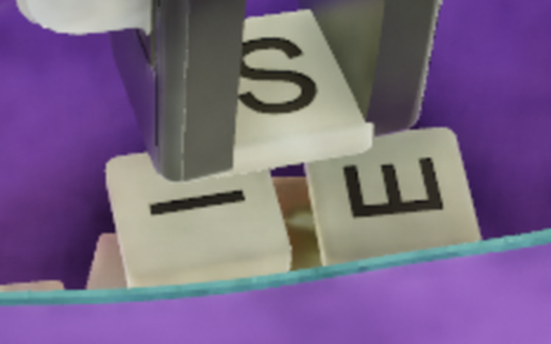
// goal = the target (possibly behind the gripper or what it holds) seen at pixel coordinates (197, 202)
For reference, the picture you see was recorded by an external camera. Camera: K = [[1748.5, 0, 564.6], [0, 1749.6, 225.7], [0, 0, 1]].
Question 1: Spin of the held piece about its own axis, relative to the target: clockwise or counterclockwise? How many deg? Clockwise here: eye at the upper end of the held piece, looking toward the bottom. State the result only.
counterclockwise, 1°
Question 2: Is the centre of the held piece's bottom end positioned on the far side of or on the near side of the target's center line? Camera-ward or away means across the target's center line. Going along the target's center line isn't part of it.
far side
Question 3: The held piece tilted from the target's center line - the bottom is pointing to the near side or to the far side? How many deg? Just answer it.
0°
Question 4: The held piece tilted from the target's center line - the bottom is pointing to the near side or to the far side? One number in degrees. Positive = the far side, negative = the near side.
0
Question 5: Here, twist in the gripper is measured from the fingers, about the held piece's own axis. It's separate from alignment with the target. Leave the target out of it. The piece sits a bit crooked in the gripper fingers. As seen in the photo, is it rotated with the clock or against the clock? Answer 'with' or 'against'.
with
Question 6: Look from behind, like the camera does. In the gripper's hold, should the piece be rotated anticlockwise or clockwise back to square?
It should be rotated anticlockwise by 5 degrees.
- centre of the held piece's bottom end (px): (270, 103)
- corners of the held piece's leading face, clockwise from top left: (168, 55), (331, 31), (375, 153), (204, 182)
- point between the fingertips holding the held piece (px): (267, 88)
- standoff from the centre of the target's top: 17 mm
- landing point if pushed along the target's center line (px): (269, 196)
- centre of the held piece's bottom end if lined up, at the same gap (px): (193, 109)
